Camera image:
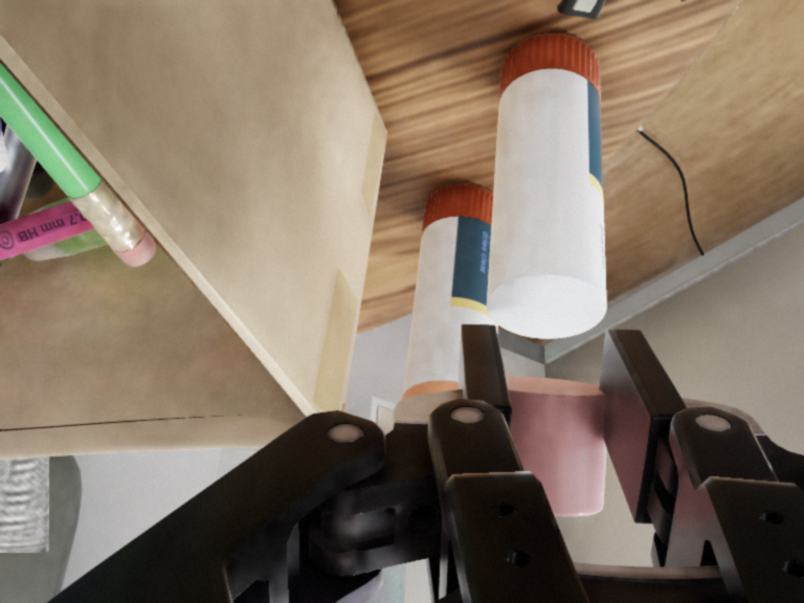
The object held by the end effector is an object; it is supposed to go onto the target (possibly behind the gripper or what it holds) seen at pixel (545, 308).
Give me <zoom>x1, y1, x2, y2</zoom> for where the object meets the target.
<zoom>380, 190, 710, 520</zoom>
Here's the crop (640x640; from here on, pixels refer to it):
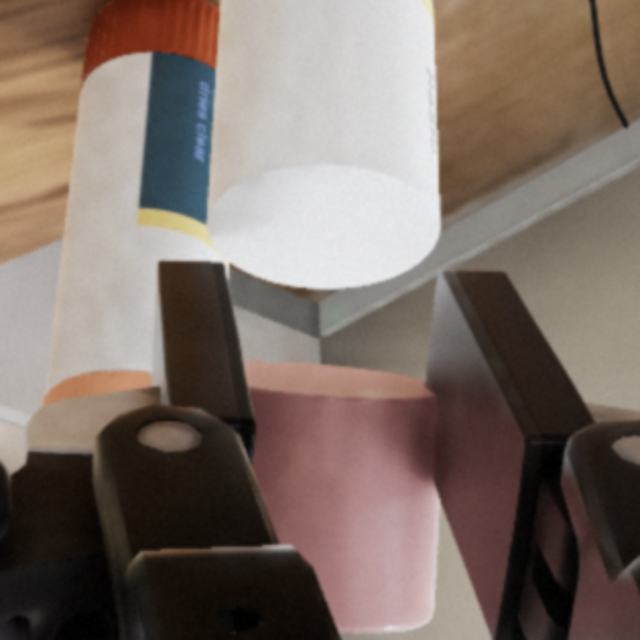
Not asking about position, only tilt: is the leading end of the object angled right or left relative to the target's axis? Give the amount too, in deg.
2.8° right
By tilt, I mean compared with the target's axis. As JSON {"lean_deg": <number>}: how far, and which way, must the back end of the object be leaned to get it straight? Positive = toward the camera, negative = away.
{"lean_deg": 34.8}
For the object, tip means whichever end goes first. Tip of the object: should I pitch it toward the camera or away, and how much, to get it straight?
Away, 34.8°
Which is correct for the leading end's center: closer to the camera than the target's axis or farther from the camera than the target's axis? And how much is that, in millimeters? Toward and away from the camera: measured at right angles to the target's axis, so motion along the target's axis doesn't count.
2.8 mm closer
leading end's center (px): (316, 378)
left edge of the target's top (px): (205, 228)
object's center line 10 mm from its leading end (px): (310, 469)
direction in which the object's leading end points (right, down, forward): [0.06, -1.00, -0.04]
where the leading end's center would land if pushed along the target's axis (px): (319, 217)
